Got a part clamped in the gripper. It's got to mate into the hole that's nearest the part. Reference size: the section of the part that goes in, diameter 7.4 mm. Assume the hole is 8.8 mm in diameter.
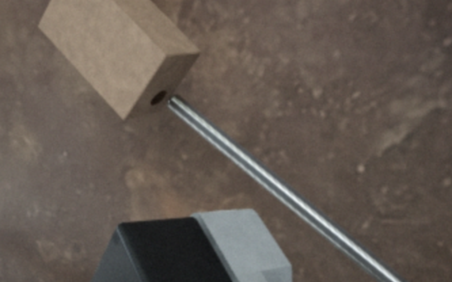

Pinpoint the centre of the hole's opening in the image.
[158, 97]

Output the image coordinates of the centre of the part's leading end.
[171, 99]

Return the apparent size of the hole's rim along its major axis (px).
21 px

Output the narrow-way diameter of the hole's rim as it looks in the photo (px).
8 px

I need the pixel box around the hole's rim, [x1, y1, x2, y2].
[150, 90, 166, 105]

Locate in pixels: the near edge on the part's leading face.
[168, 97]

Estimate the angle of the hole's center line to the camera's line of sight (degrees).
69°

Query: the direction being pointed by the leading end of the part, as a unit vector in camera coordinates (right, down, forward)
[-0.75, -0.61, 0.24]

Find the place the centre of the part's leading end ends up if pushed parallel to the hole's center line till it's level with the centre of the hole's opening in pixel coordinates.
[166, 94]

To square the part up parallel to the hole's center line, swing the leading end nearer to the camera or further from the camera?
Nearer

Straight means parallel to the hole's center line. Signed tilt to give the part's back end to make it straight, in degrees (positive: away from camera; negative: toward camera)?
+4°

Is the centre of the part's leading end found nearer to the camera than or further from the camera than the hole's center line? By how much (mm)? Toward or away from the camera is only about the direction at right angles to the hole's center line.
Further, 3.9 mm

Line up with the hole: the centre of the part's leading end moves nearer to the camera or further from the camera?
Nearer

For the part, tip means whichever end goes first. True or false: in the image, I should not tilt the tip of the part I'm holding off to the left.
True

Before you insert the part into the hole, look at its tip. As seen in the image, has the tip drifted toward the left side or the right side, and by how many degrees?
The left side, 7 degrees
